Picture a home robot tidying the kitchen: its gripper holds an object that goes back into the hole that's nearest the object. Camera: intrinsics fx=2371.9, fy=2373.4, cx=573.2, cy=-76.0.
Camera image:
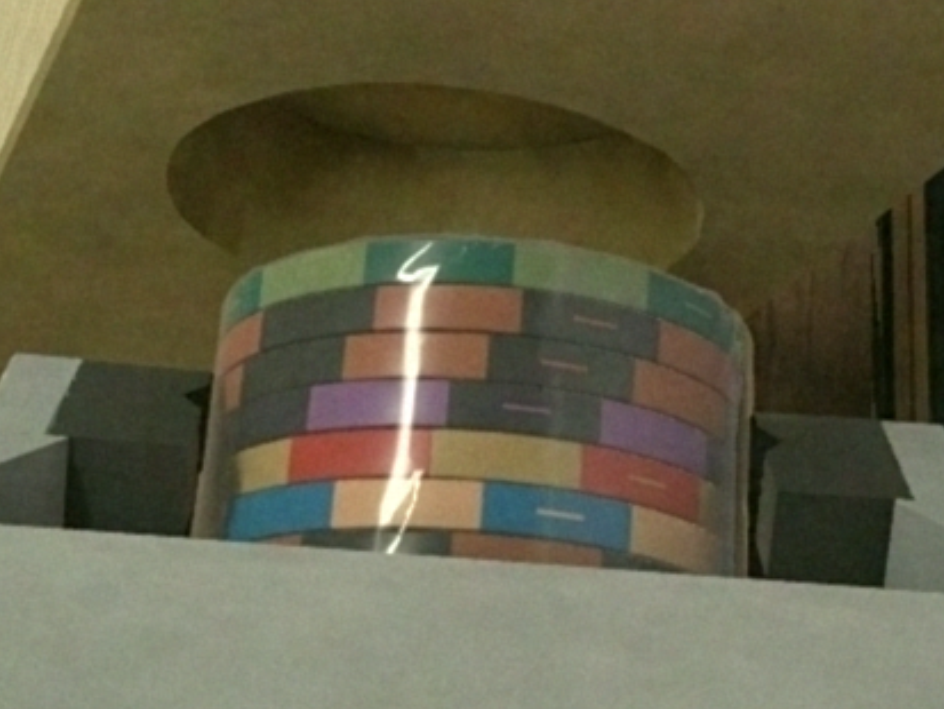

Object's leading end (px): x=488, y=323
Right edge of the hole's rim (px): x=706, y=229
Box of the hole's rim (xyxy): [167, 83, 702, 308]
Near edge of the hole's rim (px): x=443, y=84
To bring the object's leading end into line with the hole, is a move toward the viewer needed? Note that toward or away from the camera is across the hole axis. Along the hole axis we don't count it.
Yes
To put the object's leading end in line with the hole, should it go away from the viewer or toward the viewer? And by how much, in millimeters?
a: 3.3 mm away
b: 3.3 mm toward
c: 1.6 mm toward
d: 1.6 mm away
c
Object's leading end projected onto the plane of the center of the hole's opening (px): x=496, y=220
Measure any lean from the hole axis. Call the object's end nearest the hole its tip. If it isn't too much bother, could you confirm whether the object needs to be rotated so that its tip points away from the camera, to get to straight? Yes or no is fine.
Yes
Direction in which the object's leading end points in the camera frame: [0.06, -0.88, 0.48]
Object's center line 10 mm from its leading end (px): x=478, y=450
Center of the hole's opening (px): x=436, y=207
